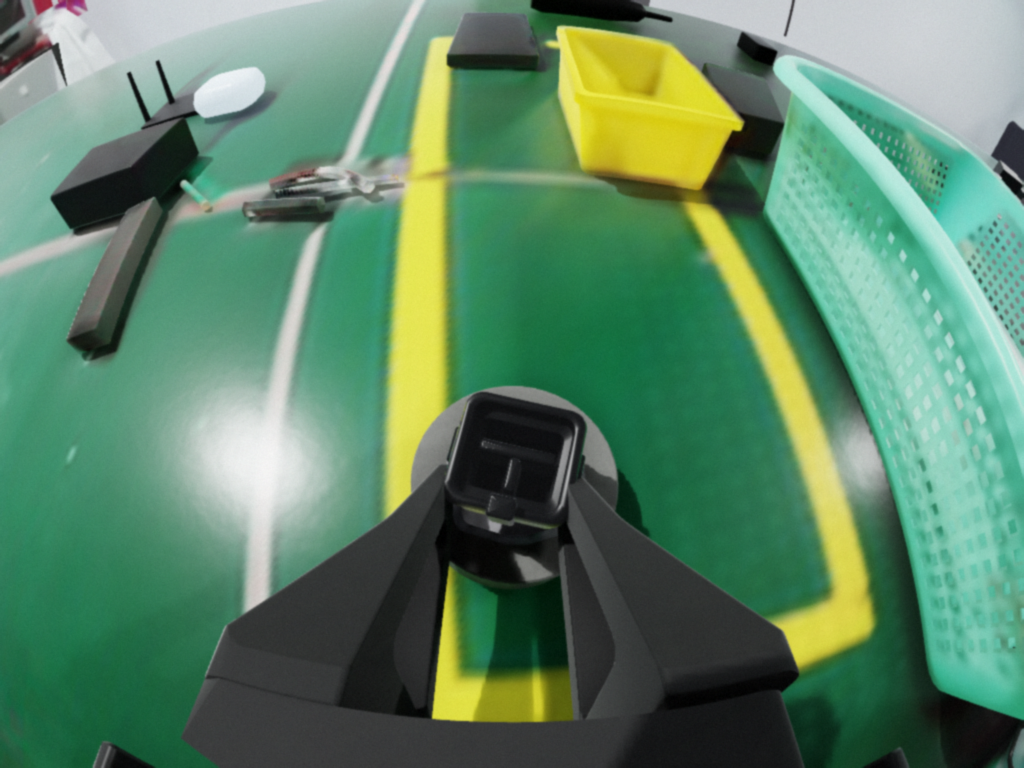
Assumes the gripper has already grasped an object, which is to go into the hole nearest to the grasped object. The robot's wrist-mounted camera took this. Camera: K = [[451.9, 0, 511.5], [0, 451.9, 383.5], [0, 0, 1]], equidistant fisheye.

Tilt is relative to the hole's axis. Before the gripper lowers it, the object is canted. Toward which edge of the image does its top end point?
Left
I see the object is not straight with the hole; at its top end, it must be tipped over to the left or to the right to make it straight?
It must be tipped to the right.
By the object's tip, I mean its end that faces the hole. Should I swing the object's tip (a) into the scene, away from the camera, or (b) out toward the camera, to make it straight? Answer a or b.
b
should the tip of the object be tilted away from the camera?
no
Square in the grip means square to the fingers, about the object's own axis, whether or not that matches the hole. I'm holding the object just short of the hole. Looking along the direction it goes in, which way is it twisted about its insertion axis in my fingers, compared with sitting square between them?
Clockwise
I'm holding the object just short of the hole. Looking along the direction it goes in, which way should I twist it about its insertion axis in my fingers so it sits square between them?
Counterclockwise
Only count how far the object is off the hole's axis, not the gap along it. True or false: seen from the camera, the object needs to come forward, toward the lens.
False
